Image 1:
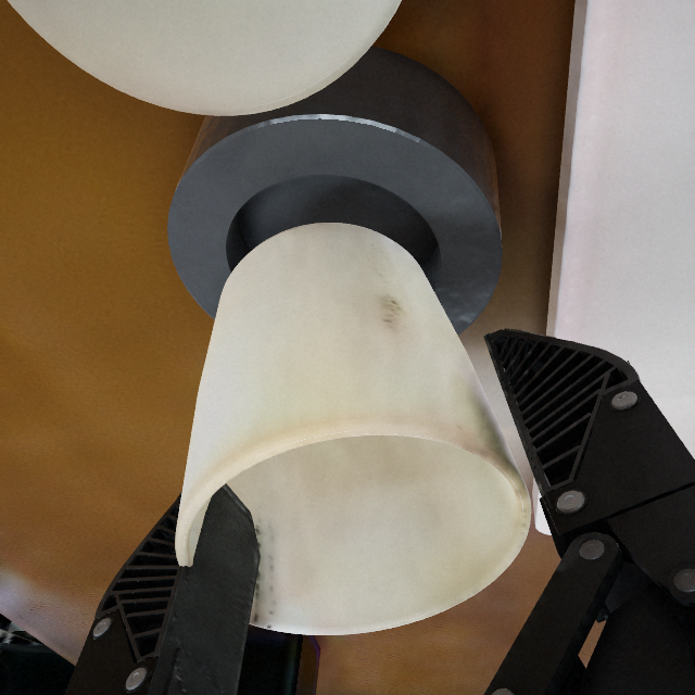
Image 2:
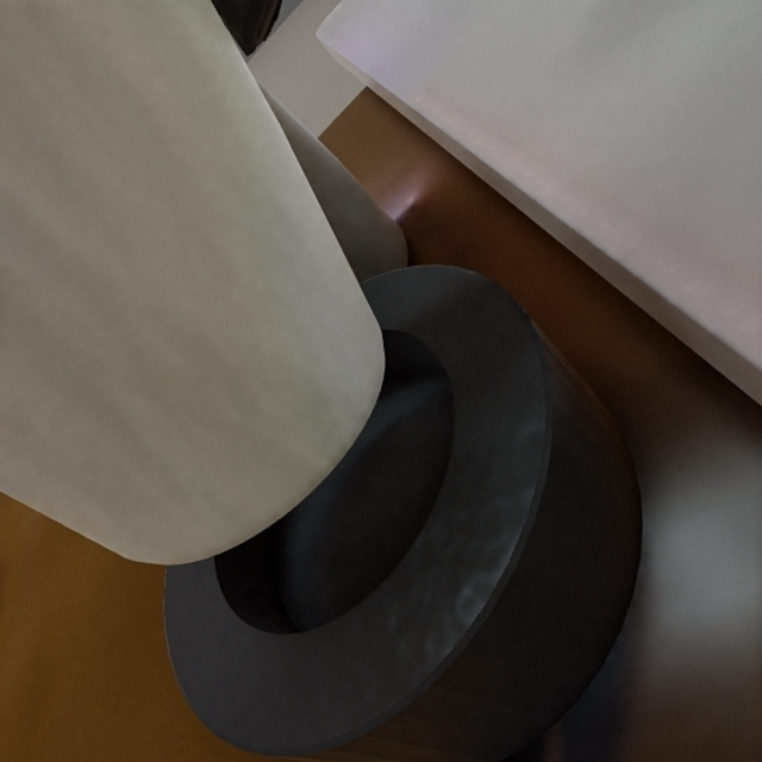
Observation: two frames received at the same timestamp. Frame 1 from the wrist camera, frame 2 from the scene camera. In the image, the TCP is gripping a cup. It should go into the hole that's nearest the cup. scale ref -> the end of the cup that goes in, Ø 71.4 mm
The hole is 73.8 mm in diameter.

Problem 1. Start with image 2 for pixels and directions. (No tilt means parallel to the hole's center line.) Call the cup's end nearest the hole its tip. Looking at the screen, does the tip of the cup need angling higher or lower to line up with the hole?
Higher
